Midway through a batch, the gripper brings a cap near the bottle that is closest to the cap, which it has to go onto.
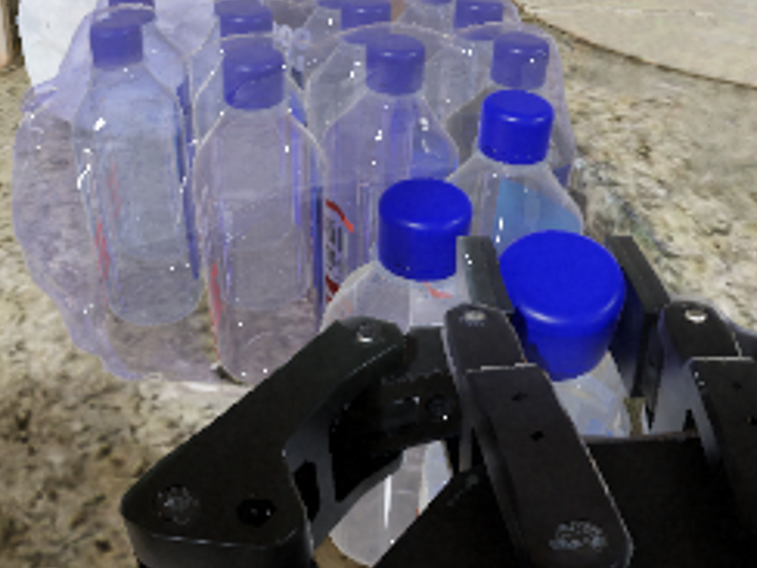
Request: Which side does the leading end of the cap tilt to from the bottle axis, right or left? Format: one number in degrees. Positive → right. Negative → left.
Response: 0

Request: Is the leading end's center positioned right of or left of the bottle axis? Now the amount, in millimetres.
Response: left, 10.4 mm

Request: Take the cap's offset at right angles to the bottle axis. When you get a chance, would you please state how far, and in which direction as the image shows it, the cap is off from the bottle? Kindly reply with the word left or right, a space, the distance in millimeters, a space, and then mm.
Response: left 10.4 mm

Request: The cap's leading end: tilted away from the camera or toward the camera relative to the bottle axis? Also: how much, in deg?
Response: away, 11 degrees
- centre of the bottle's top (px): (584, 365)
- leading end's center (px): (548, 329)
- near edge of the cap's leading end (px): (533, 380)
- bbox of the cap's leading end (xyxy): [486, 281, 610, 382]
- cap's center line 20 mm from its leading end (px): (561, 273)
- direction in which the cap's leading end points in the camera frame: [-0.03, 0.71, 0.71]
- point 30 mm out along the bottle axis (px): (613, 266)
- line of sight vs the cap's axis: 37 degrees
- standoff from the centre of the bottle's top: 7.4 mm
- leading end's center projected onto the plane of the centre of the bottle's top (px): (543, 351)
